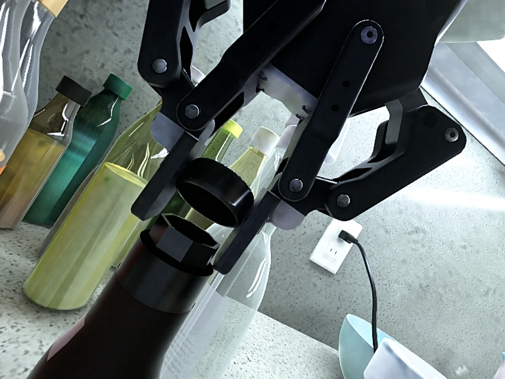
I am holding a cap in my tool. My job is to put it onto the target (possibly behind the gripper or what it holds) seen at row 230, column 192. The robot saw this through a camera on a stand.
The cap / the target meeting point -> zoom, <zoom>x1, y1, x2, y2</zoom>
<zoom>140, 130, 270, 260</zoom>
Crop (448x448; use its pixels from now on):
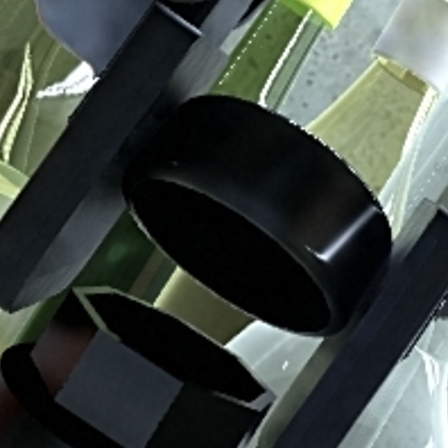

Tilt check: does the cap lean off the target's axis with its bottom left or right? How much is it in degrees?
4 degrees left

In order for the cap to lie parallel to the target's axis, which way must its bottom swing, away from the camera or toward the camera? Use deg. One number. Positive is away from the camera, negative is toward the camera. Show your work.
If it were straight, the cap would be seen about 83° from end-on
It's seen about 109° from end-on
Its tail end leans 109 - 83 = 26° away from the camera, so its bottom points toward the camera
Answer: 26
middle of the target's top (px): (179, 344)
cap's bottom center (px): (229, 260)
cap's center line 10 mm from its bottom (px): (274, 199)
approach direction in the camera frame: [-0.53, 0.85, -0.03]
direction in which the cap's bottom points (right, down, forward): [-0.48, 0.74, -0.47]
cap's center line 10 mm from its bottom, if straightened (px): (273, 190)
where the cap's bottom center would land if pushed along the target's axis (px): (180, 339)
